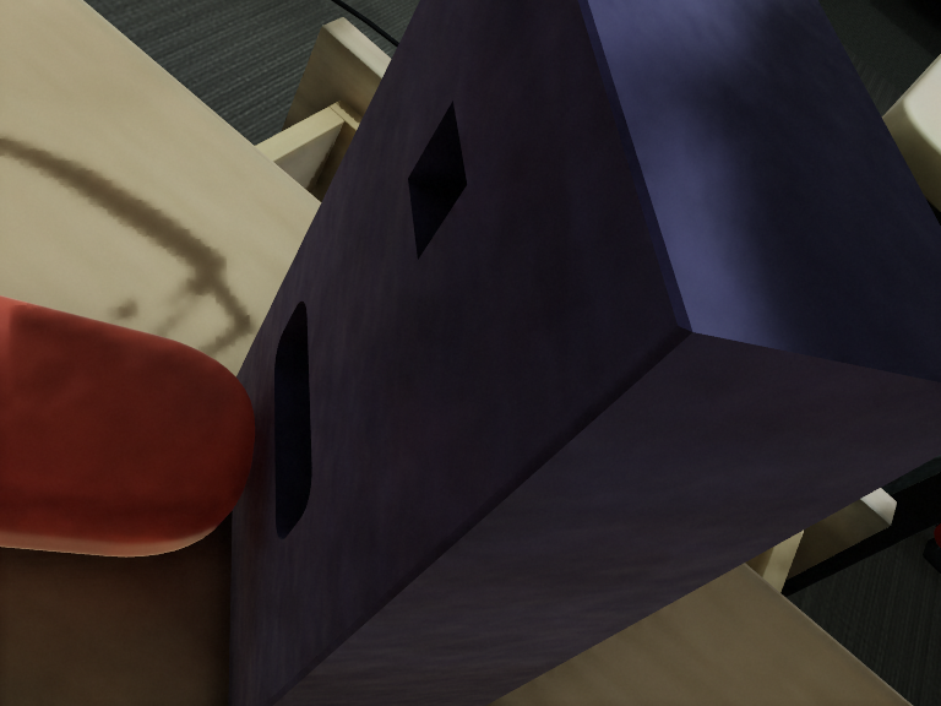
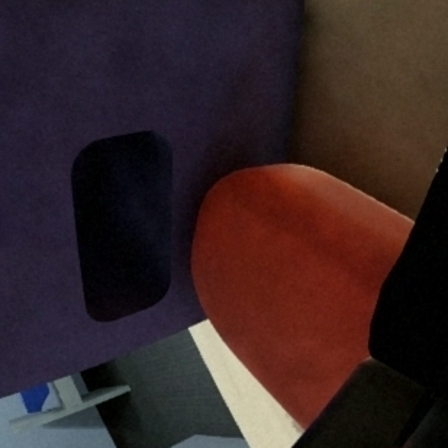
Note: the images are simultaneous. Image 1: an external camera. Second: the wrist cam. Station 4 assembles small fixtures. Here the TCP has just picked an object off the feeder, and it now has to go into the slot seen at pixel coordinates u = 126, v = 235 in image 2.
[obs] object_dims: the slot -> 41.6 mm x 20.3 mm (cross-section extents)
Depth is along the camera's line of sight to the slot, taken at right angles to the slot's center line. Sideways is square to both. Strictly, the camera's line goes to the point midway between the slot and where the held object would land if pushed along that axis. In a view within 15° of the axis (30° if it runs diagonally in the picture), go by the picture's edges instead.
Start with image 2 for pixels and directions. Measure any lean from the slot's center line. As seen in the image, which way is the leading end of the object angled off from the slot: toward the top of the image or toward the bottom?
top

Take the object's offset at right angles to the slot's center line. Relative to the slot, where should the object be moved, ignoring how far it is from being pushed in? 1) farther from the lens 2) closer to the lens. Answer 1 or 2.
2

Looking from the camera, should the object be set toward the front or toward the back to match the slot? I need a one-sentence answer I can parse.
It should be set toward the front.

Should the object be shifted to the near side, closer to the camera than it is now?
Yes

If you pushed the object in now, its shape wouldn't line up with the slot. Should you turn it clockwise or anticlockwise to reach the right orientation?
Turn it anticlockwise.

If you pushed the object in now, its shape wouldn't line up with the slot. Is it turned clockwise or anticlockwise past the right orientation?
It's turned clockwise past it.

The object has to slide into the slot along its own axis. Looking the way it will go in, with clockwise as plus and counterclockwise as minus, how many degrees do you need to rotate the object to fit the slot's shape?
-7°

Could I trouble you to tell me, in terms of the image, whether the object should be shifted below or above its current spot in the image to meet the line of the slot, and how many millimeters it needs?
Below, 15.5 mm

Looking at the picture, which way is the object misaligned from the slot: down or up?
Up
